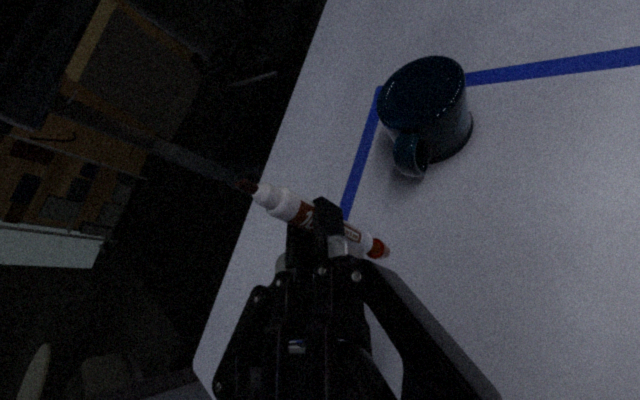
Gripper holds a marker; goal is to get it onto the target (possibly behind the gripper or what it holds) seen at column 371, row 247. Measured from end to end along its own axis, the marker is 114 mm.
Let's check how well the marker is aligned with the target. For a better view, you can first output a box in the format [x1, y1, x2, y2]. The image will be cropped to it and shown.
[330, 200, 430, 300]
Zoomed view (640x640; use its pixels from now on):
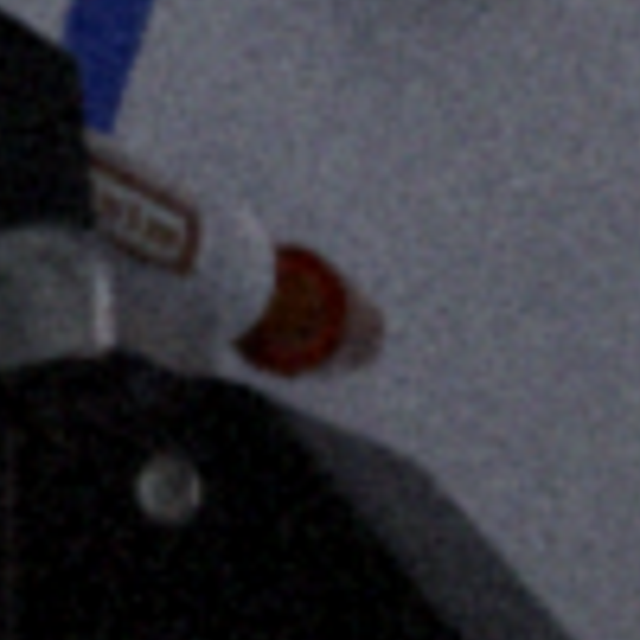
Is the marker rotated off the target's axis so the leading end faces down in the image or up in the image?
Down
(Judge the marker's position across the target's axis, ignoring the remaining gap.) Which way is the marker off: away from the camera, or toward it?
toward
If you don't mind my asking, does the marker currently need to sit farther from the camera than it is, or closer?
farther
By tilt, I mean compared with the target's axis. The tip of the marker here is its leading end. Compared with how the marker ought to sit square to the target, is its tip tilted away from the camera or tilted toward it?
Toward it
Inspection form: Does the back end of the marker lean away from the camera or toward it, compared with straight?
The back end leans 7° away from the camera.
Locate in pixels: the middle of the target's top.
(268, 304)
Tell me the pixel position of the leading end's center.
(211, 275)
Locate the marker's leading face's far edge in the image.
(154, 256)
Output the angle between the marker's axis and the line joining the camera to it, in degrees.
33
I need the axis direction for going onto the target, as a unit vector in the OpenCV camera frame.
[0.57, 0.30, 0.77]
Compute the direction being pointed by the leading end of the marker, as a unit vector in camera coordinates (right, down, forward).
[0.63, 0.38, 0.68]
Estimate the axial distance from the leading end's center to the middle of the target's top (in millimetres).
28
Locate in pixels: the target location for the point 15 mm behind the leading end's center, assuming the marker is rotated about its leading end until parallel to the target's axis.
(156, 256)
